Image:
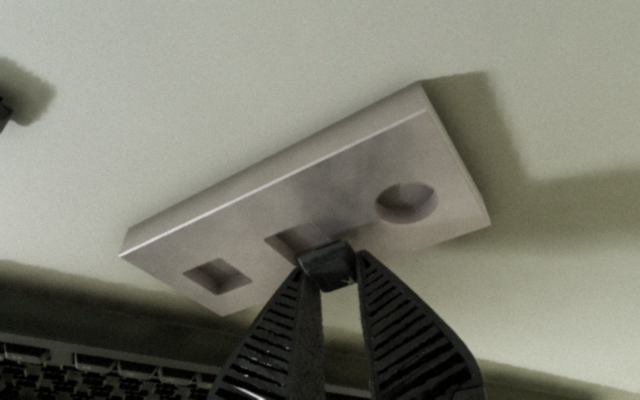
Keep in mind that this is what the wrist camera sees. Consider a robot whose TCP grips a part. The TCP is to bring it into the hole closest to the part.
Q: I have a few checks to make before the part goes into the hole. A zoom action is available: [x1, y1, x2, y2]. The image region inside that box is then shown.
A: [230, 120, 500, 390]
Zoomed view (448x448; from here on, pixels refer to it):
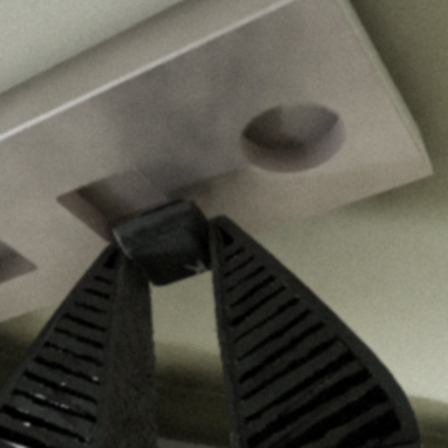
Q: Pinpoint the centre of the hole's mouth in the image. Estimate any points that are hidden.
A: (119, 207)
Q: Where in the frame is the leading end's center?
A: (171, 221)
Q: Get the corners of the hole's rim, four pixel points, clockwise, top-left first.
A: (53, 198), (132, 165), (184, 215), (108, 243)
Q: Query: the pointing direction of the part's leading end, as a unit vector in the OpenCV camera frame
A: [0.01, -0.64, 0.77]
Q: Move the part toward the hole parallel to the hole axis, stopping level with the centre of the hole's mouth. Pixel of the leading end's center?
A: (171, 209)
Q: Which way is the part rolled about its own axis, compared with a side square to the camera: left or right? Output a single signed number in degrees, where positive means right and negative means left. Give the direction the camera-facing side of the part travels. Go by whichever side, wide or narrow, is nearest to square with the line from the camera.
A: -27.3
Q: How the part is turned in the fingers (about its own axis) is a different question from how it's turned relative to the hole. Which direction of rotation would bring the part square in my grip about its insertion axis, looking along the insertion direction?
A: Clockwise
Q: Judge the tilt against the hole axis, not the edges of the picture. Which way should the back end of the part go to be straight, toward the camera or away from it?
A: Away from the camera, by 7.8°.
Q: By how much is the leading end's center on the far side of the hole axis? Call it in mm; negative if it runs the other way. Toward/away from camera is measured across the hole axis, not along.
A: 0.6
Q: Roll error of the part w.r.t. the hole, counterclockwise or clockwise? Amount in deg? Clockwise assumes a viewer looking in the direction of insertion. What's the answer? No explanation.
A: 3.8° clockwise
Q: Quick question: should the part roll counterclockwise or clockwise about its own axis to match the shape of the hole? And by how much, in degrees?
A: 3.8° counterclockwise
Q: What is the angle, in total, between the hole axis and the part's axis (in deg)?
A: 7.8
